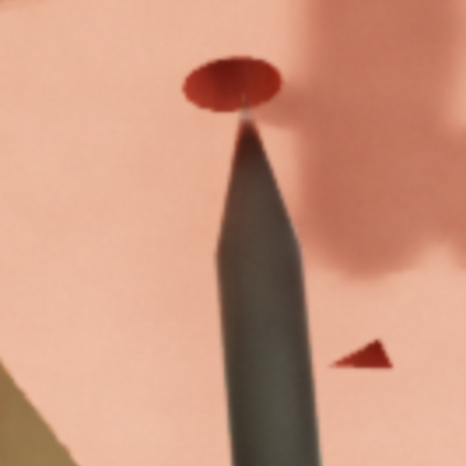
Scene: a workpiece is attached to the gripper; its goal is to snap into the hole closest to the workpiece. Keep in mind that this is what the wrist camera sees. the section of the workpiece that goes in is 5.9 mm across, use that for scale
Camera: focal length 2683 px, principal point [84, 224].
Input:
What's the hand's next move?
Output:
Tilt the workpiece's back end 10° closer to the camera, pivoting on its leading end. Shift the workpiece 0.7 mm left. Then push it straight in.

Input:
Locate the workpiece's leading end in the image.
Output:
[243, 90]

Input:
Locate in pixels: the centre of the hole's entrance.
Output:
[232, 84]

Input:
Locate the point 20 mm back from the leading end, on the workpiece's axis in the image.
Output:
[269, 367]

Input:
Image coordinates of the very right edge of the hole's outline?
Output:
[282, 79]

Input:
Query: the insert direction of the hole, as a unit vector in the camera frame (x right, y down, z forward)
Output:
[-0.06, -0.86, 0.51]

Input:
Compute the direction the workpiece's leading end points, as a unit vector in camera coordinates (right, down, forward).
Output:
[-0.07, -0.93, 0.35]

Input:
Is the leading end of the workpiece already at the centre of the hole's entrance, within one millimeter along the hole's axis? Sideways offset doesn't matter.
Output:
yes

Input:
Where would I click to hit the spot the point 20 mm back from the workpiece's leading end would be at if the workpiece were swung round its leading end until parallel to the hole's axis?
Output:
[272, 346]

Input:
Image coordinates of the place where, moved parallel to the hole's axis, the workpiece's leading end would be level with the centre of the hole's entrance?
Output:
[243, 86]
